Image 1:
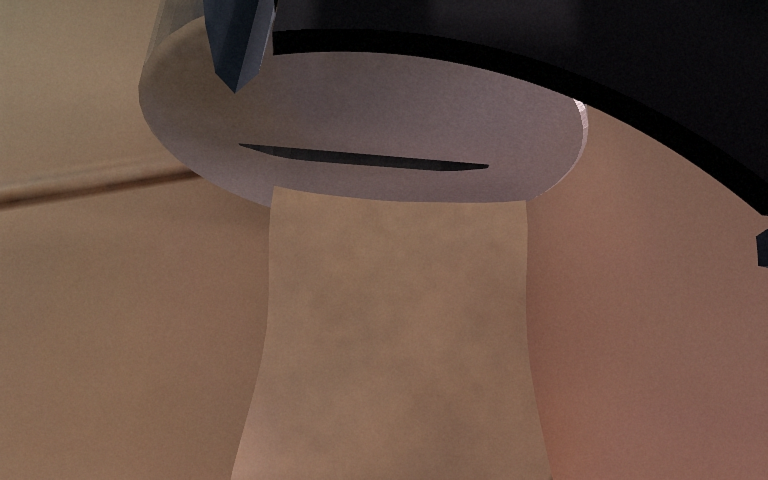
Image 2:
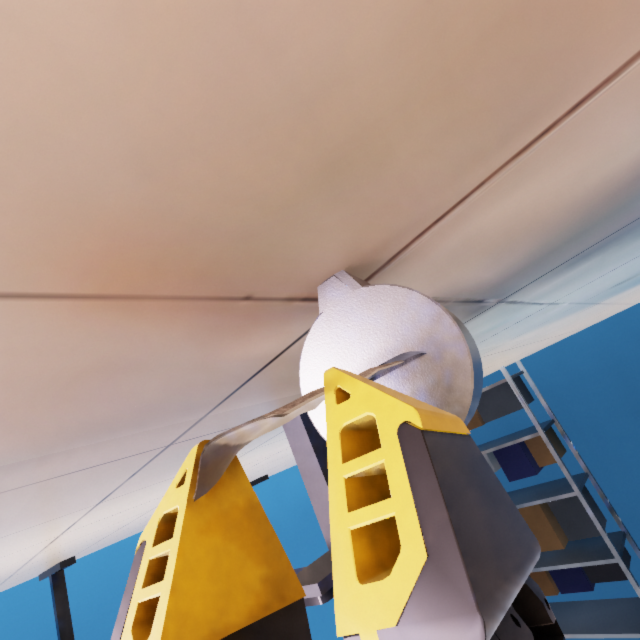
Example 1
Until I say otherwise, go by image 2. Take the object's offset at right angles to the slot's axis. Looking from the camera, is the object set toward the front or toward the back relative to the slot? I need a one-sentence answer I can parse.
It is set toward the back.

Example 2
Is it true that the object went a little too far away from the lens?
Yes

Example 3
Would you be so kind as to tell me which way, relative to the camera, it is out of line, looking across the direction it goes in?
Away from the camera

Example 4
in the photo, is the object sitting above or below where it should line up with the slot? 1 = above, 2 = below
2

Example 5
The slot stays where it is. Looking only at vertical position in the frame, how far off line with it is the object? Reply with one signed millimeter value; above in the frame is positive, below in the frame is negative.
-4 mm

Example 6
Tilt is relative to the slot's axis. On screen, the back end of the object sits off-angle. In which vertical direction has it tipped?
Down

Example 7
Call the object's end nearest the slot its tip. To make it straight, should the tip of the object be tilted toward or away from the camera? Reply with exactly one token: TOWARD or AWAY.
TOWARD

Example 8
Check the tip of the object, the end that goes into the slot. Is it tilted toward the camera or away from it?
Away from it
